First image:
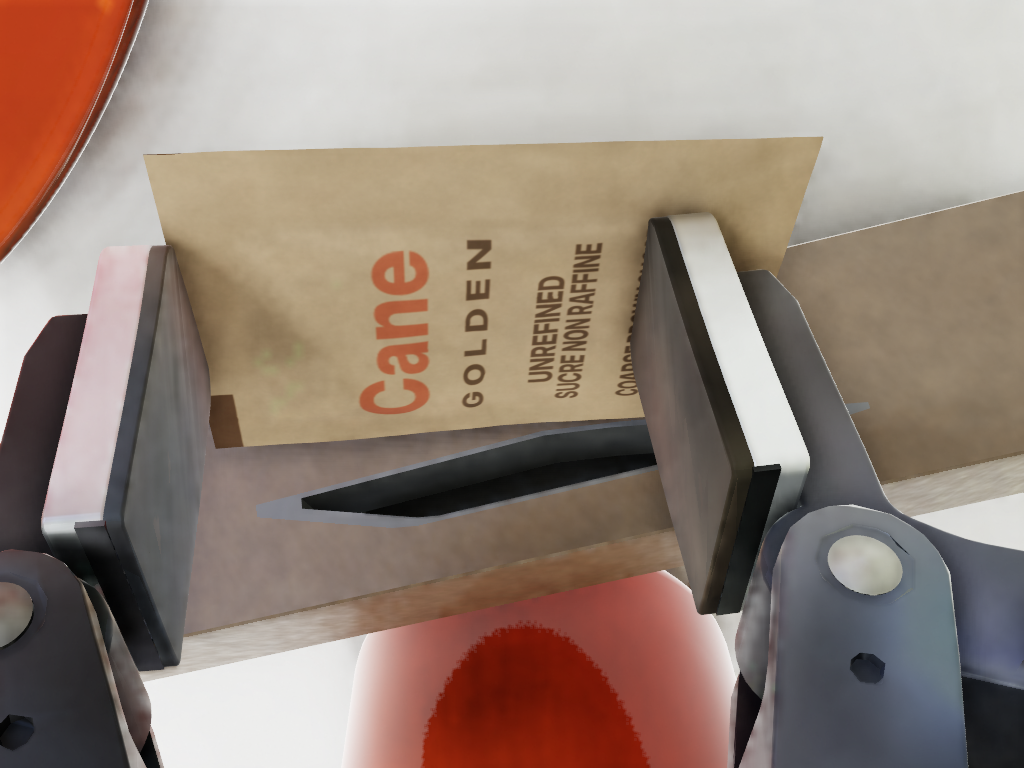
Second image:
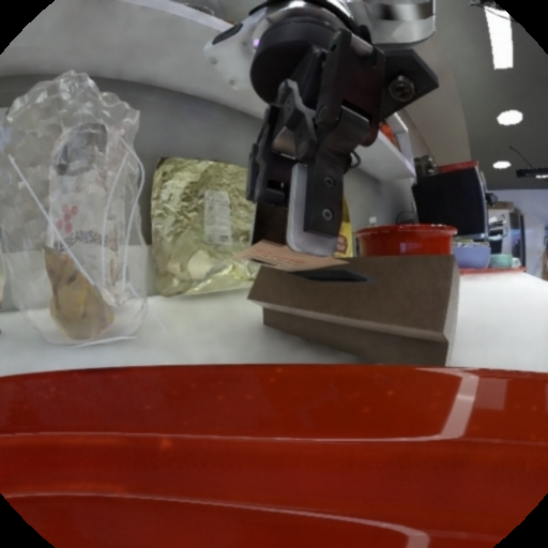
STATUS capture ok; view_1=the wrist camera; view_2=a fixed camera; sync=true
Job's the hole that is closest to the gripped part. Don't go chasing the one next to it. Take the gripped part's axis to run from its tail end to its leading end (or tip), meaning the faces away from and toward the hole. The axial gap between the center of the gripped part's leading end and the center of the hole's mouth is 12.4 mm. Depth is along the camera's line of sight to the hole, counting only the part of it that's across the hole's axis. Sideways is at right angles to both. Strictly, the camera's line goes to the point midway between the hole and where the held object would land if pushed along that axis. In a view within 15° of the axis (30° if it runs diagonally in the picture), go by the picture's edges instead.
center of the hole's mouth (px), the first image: (553, 460)
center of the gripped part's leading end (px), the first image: (481, 428)
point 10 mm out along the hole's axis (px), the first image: (541, 433)
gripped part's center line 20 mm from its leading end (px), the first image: (487, 313)
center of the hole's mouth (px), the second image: (320, 275)
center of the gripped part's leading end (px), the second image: (315, 268)
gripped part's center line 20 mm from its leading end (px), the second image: (283, 260)
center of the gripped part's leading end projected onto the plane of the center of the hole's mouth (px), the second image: (327, 277)
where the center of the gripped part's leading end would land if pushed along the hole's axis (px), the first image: (500, 462)
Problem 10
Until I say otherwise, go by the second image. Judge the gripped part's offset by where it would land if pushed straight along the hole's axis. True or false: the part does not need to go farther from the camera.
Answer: False
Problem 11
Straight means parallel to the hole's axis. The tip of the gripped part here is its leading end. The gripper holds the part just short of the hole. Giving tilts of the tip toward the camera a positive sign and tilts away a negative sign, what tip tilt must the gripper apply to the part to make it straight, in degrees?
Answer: -8°
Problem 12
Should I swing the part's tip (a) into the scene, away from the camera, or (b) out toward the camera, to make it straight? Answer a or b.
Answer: a
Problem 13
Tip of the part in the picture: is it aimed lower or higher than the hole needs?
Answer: higher
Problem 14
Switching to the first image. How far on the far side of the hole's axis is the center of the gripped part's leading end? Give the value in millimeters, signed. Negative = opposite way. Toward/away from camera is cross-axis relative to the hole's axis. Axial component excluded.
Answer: +3.1
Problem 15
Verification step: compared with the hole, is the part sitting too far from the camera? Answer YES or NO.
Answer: YES
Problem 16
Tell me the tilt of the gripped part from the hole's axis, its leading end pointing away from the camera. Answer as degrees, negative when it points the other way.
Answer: -11
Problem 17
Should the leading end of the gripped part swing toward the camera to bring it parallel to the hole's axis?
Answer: no
